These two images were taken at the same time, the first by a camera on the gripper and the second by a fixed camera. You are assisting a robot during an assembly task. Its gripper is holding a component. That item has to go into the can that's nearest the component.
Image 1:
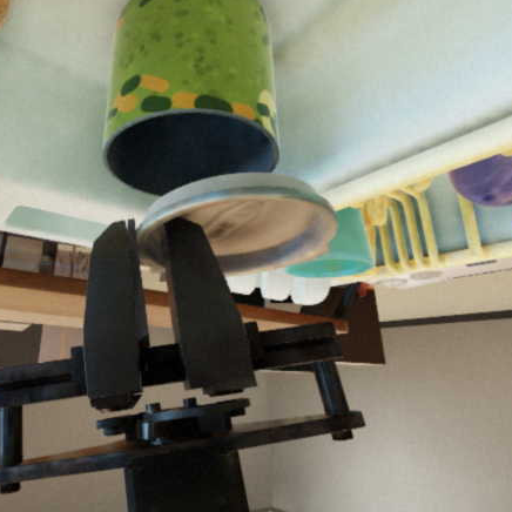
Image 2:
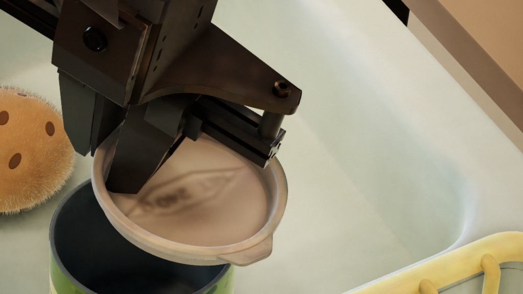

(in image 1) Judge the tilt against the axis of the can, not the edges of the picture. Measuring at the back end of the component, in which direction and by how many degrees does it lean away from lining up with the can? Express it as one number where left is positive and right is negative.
-6°
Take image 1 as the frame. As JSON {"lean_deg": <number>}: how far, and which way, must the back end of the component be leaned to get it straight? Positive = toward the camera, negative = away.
{"lean_deg": -5}
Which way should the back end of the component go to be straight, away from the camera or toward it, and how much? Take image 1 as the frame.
Away from the camera, 5 degrees.
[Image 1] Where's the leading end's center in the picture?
(230, 220)
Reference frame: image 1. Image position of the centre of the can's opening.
(189, 164)
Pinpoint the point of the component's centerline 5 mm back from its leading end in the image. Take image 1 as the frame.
(232, 233)
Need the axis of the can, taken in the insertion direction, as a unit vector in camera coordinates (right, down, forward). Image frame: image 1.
[0.04, -0.94, 0.34]
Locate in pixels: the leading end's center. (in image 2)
(186, 199)
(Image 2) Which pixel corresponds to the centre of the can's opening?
(143, 234)
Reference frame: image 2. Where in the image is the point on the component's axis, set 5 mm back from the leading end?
(189, 188)
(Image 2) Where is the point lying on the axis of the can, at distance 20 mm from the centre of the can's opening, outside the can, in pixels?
(145, 193)
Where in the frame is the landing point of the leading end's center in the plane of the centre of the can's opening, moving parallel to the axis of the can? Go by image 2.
(183, 245)
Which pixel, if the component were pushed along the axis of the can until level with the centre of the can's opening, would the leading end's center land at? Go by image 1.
(228, 161)
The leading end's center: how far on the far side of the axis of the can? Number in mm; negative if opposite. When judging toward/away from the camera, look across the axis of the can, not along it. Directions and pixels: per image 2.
-4.0
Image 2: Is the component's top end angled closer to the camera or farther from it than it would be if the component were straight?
It's angled farther from the camera.
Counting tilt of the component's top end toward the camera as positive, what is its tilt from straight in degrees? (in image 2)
-2°
